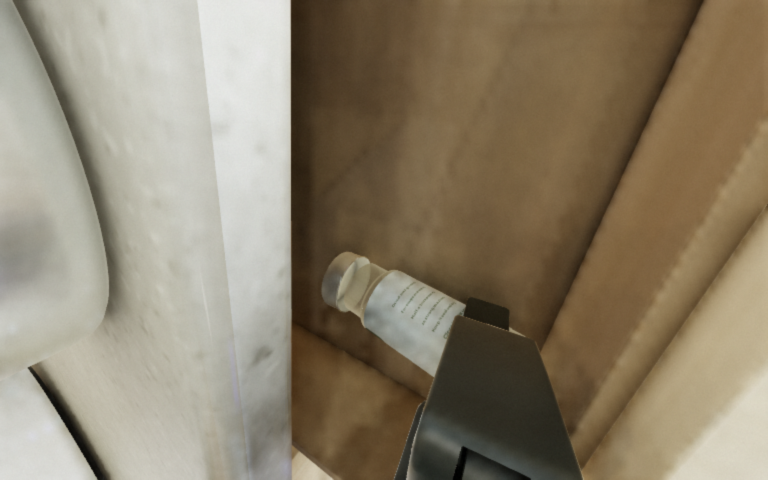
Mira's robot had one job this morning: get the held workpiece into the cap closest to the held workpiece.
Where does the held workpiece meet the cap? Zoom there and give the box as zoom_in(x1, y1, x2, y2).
zoom_in(320, 190, 490, 360)
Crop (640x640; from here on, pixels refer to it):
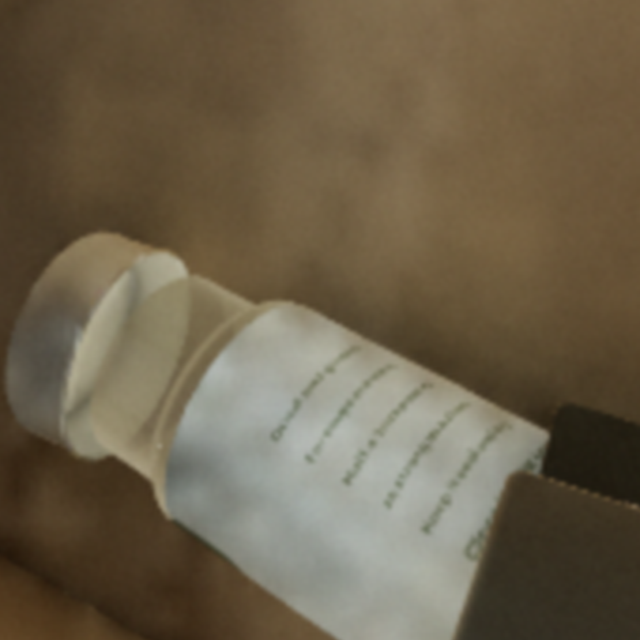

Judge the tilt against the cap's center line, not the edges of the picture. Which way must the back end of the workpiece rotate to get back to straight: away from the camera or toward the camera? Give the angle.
Away from the camera, 6.6°

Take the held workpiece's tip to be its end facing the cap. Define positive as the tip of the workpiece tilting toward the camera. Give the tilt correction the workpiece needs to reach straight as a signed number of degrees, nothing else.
6.6

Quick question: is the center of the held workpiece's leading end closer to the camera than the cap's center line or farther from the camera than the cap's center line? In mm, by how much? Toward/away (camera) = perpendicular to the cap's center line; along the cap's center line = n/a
Farther, 5.3 mm

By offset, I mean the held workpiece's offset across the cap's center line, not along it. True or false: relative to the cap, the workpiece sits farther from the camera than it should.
True

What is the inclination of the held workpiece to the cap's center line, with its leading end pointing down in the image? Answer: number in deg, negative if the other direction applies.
-6.9

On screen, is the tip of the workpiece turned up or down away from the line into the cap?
up

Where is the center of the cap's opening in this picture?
[131, 355]

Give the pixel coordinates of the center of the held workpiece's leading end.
[161, 365]

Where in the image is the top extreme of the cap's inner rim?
[174, 255]

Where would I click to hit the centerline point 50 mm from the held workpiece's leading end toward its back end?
[390, 503]

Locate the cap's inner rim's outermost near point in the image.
[81, 334]

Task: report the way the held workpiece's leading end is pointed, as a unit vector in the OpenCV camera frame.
[-0.77, -0.35, 0.53]

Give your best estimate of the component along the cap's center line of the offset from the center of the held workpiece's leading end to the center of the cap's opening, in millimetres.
3.9 mm

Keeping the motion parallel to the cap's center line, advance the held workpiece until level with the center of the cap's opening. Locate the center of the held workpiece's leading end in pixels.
[144, 357]

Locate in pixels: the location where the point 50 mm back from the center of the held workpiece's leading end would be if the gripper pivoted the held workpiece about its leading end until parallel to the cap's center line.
[413, 472]

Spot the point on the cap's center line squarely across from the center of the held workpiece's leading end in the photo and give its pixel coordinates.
[149, 362]
